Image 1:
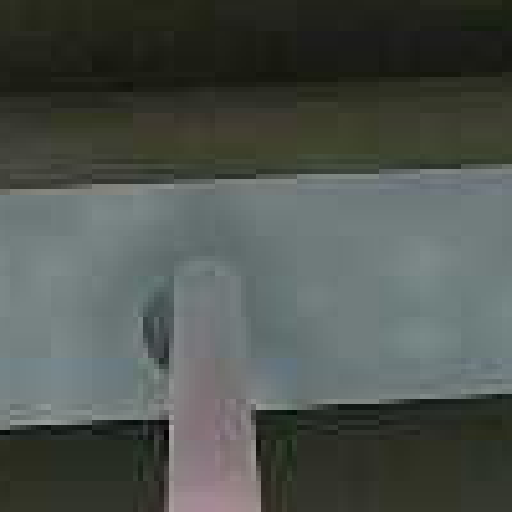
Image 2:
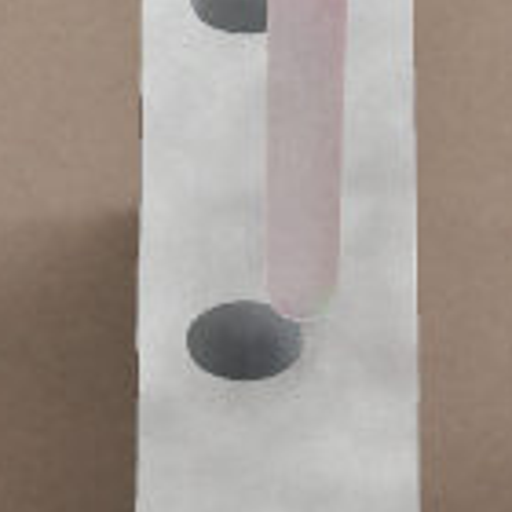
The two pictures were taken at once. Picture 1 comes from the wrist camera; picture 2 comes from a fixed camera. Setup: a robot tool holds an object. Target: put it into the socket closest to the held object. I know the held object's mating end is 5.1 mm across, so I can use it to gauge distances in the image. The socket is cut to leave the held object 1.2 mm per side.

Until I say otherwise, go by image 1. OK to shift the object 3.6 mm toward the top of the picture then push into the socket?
Not yet. That move goes the wrong way. Tilt the object's rear end 14 degrees right, pivoting on its leading end. Shift the object 3.6 mm toward the bottom of the picture. Then push it straight in.
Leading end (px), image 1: (205, 285)
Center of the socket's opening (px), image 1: (190, 326)
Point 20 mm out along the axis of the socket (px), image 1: (260, 381)
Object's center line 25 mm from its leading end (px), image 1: (208, 351)
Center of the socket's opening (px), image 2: (244, 340)
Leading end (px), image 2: (300, 312)
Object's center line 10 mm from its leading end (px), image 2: (303, 175)
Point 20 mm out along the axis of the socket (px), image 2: (244, 110)
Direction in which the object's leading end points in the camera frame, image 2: [0.02, 0.88, 0.48]
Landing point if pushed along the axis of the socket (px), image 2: (300, 345)
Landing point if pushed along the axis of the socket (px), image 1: (196, 278)
